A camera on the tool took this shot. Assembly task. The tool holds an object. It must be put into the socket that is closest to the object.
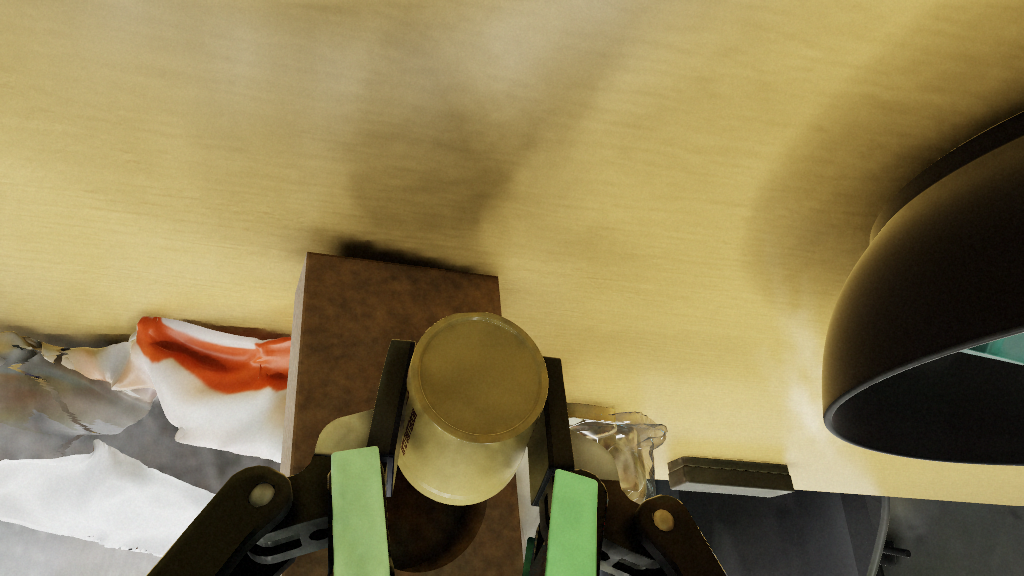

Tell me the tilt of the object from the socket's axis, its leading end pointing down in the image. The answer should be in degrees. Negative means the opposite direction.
13

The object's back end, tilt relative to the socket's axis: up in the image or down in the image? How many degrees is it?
up, 13 degrees

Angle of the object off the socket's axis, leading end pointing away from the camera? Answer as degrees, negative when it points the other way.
11

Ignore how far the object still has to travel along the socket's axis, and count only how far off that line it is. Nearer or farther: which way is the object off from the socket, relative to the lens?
Farther

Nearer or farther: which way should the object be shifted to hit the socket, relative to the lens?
Nearer

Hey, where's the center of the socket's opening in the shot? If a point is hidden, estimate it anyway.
[421, 487]

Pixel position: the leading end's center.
[459, 433]

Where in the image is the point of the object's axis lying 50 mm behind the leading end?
[480, 370]

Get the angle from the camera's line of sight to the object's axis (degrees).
20 degrees

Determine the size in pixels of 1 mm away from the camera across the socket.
2.8

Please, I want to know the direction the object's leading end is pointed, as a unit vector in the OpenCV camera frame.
[-0.20, 0.56, 0.81]

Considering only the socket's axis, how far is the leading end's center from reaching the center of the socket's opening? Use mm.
17 mm

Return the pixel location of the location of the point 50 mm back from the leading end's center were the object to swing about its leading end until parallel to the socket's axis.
[528, 401]

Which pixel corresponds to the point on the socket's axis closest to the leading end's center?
[438, 482]

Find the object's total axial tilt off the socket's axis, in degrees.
17 degrees
